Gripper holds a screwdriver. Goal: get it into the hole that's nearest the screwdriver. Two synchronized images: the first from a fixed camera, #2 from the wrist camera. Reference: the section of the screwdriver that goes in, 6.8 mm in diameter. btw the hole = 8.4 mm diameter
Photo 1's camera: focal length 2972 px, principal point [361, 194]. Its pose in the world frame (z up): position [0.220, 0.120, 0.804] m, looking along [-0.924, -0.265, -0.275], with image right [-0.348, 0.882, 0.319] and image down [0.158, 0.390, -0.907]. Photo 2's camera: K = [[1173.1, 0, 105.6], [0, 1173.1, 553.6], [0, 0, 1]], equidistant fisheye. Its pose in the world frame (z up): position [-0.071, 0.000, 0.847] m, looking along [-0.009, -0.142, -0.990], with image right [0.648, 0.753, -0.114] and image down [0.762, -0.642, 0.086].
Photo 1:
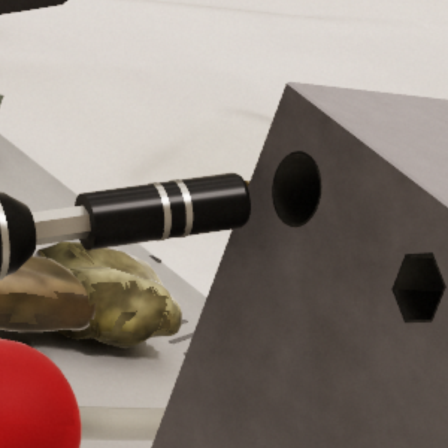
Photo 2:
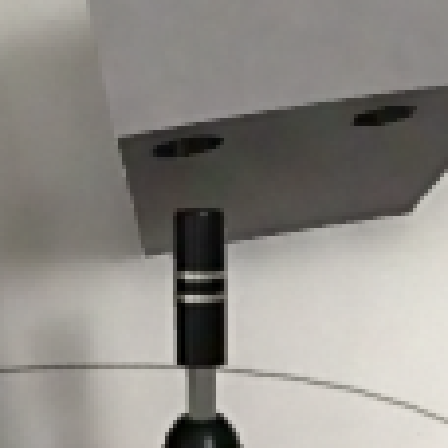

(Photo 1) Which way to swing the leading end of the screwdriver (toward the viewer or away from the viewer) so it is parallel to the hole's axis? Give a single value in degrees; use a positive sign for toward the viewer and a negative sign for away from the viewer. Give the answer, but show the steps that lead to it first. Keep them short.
If it were straight, the screwdriver would be seen about 51° from end-on
It's seen about 67° from end-on
Its tail end leans 67 - 51 = 16° away from the viewer, so its leading end points toward the viewer
=> -16
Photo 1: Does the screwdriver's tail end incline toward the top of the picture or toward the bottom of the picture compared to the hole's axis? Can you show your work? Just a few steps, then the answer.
Leading end at [240, 199]
20 mm back along its center line: [80, 222]
If it were straight, that would be at [103, 189]
The difference has a component of 35.3 px toward the bottom of the picture
At about 8.8 px/mm, that's 35.3 / 8.8 = 4.0 mm
Its tail end leans asin(4.0 / 20) = 12° that way, so its leading end points toward the top of the picture
=> Down
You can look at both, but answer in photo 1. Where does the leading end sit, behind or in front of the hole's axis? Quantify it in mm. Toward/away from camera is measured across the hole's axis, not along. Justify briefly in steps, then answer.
Photo 1: leading end at [240, 199], hole at [296, 189]
Photo 2: leading end at [198, 210], hole at [187, 147]
Let g be the gap along the axis, d the offset away from photo 1's camera, and s the offset downward in photo 1
s ≈ 1.8 mm
In photo 1 it looks 6.5 mm out along the axis: 0.76 g + 0.65 d = 6.5
In photo 2 it looks -0.2 mm across the axis (right is positive): -0.93 d + 0.37 s = -0.2
Solving: g = 7.8 mm, d = 0.9 mm
=> 0.9 mm behind
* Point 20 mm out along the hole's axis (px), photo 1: [163, 178]
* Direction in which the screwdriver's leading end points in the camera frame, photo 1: [0.89, -0.13, 0.43]
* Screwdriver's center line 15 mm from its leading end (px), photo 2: [200, 328]
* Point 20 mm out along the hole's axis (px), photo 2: [218, 303]
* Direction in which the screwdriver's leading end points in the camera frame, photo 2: [-0.03, -0.93, -0.36]
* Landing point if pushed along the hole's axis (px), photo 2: [187, 151]
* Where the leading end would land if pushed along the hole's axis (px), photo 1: [290, 203]
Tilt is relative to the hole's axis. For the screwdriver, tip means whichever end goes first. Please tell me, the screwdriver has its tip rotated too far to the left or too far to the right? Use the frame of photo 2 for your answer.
Too far to the right.
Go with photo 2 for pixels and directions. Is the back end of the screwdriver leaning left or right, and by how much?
Left, 10°
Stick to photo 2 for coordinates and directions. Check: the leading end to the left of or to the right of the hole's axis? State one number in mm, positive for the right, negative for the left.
-0.2
